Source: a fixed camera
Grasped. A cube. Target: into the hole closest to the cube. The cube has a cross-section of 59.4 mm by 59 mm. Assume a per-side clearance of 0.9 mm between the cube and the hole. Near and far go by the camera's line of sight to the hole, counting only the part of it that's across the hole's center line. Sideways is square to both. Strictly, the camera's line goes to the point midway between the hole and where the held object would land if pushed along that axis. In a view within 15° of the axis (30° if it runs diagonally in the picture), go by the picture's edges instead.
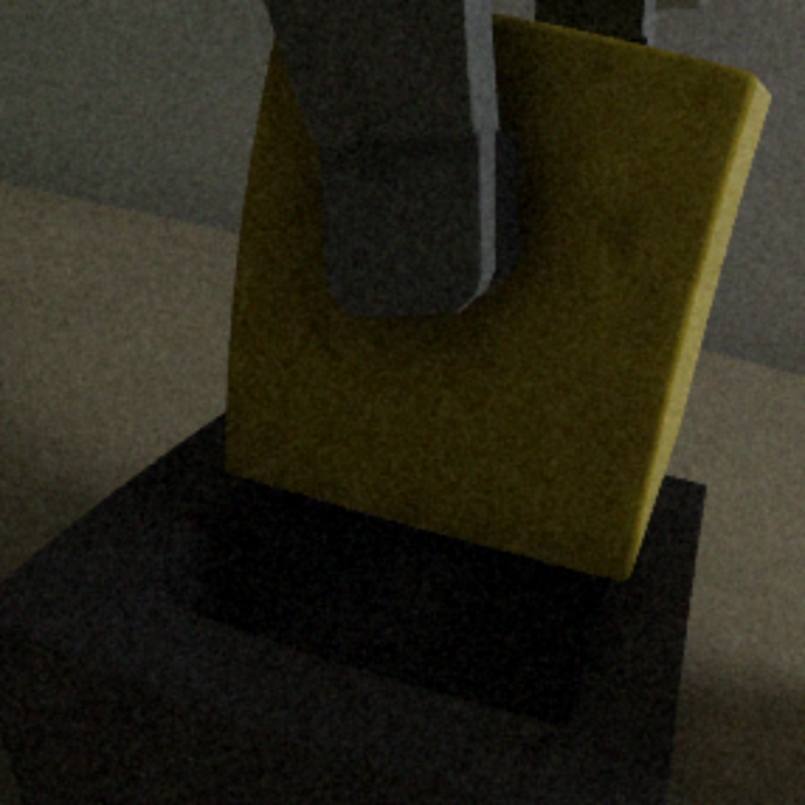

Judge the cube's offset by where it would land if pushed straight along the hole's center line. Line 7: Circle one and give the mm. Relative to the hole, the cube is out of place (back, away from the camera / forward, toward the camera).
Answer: Back, away from the camera, 14.9 mm

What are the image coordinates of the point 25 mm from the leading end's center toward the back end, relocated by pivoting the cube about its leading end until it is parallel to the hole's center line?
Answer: [508, 295]

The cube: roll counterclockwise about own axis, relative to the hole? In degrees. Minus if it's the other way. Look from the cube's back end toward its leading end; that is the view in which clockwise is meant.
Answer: -1.4

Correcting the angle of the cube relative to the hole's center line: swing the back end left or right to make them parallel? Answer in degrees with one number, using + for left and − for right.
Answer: -1.2

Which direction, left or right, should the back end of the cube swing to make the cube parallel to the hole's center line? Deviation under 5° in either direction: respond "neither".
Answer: neither

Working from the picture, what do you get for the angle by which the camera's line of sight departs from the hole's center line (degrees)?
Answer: 59.5

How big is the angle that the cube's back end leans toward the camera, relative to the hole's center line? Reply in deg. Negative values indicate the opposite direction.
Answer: -0.7

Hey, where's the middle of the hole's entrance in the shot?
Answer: [406, 541]

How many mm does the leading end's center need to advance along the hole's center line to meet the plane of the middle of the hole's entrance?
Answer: 9.5 mm

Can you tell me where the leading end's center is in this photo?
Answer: [479, 448]

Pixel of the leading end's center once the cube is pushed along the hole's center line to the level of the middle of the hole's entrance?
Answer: [470, 502]

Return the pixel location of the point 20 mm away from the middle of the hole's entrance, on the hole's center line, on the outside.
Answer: [421, 414]
